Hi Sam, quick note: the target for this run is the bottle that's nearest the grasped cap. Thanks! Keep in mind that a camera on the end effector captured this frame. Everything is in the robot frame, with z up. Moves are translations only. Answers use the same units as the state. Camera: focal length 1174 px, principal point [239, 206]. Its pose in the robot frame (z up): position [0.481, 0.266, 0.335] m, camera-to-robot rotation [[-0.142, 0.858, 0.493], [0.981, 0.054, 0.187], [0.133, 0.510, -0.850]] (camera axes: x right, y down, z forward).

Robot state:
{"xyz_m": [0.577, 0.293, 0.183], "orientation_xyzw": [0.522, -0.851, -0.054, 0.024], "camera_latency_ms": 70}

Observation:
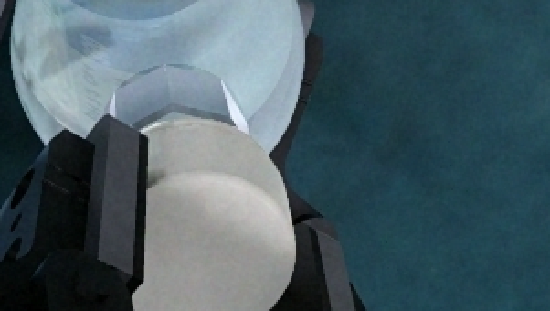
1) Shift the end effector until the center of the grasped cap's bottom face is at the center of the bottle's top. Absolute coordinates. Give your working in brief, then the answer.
Now at [0.577, 0.293, 0.183]
Move by [-0.003, -0.001, -0.003]
x: 0.577 - 0.003 = 0.574
y: 0.293 - 0.001 = 0.292
z: 0.183 - 0.003 = 0.180
Final answer: [0.574, 0.292, 0.180]

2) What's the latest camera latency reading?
70 ms
